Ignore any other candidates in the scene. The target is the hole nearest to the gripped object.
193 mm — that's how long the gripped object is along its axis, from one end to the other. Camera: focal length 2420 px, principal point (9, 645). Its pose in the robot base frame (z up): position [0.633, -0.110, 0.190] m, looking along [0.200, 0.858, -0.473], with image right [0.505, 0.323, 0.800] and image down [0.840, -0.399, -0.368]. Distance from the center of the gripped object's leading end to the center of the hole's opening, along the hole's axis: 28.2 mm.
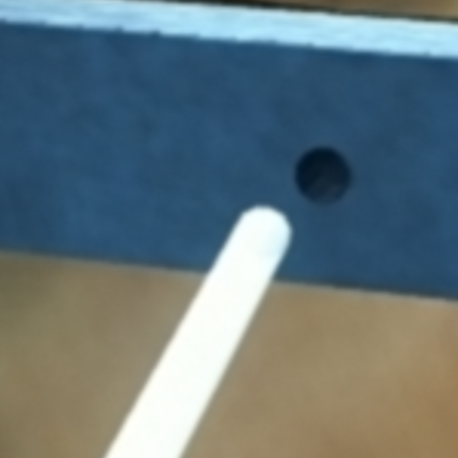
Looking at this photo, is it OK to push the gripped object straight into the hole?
Not yet. Tilt the gripped object's tail end 3° to the left and 9° toward the top of the picture, pivoting on its leading end. Then push it straight in.
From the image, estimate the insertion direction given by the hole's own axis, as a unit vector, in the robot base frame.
[0.03, 1.00, 0.00]
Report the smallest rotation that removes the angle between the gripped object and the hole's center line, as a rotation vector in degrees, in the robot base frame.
[-2, 0, -9]
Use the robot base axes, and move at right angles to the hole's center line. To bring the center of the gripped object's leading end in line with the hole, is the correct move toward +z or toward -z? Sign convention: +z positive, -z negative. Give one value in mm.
0.2
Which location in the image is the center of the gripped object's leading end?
(263, 233)
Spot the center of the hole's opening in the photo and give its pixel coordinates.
(322, 175)
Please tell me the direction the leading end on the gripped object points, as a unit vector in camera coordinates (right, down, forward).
[0.28, -0.51, 0.81]
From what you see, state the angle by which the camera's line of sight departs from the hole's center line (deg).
17
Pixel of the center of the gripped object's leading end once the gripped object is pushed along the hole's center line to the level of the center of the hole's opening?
(323, 179)
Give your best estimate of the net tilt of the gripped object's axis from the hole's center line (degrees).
9
